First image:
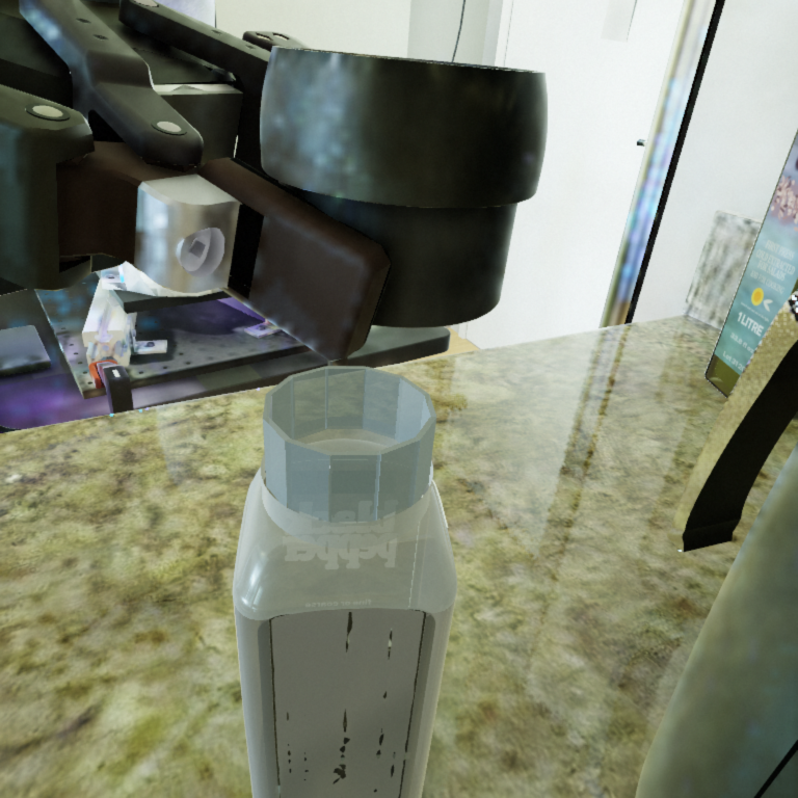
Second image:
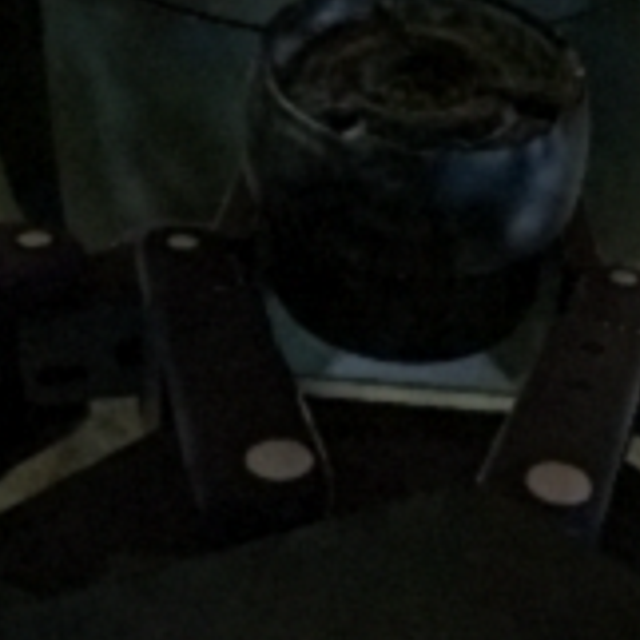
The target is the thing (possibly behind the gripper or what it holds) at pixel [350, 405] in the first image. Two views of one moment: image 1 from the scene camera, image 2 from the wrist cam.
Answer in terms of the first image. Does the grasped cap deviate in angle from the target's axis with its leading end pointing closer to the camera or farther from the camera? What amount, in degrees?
0°
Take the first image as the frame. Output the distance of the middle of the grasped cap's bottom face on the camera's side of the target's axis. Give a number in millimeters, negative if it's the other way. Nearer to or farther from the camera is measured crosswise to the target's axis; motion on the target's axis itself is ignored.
-1.5
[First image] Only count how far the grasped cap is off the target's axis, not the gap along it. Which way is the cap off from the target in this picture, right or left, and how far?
Right, 7.7 mm
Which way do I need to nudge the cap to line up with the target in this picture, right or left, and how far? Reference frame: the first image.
Left, 7.7 mm
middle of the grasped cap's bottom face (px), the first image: (390, 284)
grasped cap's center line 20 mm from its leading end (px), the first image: (398, 187)
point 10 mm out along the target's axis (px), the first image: (351, 368)
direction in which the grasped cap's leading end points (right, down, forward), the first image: [-0.08, 0.86, 0.50]
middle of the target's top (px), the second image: (418, 409)
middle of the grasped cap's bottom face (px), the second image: (405, 270)
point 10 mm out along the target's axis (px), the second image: (423, 374)
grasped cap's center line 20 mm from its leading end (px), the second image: (414, 178)
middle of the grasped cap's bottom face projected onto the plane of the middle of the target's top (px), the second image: (392, 384)
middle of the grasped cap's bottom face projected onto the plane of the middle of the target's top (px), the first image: (382, 403)
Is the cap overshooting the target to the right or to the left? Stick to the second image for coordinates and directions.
left
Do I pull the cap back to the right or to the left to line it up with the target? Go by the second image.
right
